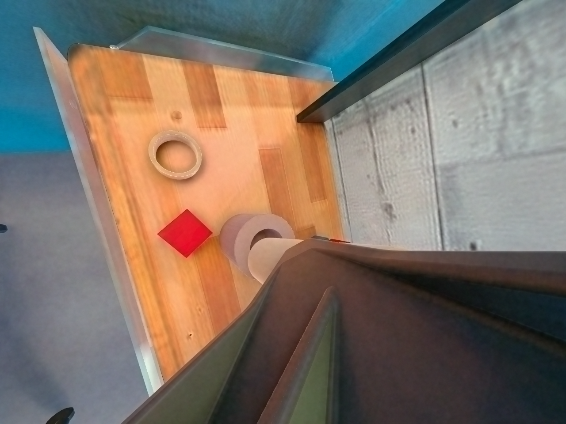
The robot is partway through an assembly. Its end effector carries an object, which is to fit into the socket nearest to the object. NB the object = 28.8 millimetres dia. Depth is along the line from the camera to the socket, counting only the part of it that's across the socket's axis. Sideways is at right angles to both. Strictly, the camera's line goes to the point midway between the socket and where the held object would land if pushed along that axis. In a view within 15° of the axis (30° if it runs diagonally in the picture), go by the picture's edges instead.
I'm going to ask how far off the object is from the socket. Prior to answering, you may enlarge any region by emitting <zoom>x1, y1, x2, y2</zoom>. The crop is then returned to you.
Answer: <zoom>200, 180, 320, 300</zoom>
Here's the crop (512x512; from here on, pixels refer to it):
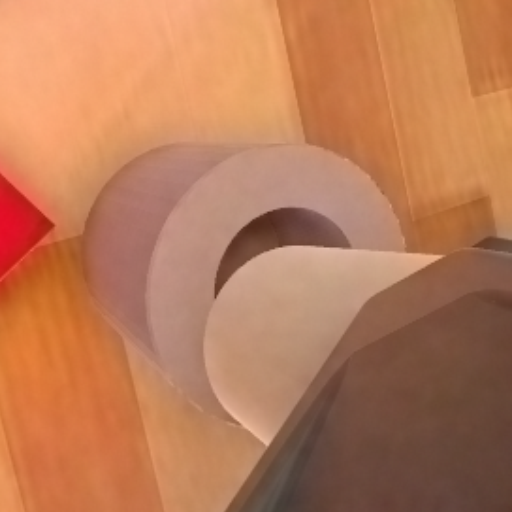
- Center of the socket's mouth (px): (289, 285)
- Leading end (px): (293, 338)
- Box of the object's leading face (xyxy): [202, 245, 376, 435]
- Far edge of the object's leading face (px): (369, 372)
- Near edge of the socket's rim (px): (223, 254)
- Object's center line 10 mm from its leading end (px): (316, 348)
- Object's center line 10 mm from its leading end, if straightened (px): (322, 354)
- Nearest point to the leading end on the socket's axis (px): (347, 308)
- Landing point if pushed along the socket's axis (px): (241, 310)
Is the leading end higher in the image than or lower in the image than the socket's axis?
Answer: Lower
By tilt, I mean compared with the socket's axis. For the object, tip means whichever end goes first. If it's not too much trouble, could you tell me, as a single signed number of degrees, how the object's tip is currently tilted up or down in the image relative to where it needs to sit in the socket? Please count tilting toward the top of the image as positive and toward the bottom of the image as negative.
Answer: -3°
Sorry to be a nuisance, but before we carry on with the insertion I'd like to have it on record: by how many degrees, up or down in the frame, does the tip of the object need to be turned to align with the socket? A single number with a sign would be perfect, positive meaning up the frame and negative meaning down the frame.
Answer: +3°
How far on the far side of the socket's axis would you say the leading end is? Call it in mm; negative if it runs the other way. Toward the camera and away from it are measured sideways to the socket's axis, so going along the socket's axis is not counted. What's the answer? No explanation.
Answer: -6.8
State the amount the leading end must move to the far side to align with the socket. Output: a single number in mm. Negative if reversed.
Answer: 6.8
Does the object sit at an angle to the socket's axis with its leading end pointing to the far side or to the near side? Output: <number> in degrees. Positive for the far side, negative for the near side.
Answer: 7
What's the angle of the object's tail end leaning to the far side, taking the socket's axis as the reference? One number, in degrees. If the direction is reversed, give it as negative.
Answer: -7
